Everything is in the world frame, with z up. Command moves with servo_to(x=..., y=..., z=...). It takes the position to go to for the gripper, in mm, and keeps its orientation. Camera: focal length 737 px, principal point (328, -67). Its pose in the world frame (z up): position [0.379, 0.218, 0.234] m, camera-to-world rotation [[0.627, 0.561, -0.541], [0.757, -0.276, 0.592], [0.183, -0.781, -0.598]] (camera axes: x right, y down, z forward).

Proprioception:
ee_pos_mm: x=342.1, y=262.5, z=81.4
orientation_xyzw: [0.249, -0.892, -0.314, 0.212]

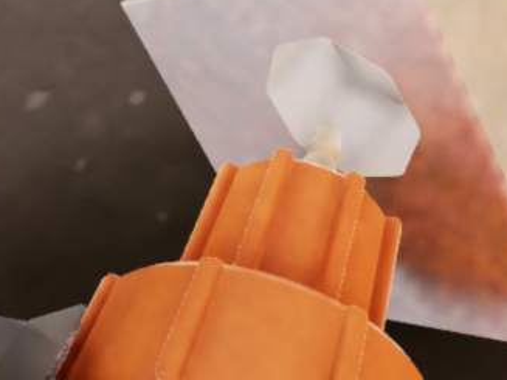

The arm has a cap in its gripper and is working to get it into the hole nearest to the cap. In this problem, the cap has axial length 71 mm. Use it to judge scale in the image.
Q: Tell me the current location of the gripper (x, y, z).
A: x=342.1, y=262.5, z=81.4
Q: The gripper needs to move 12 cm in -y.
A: servo_to(x=342.1, y=142.5, z=81.4)
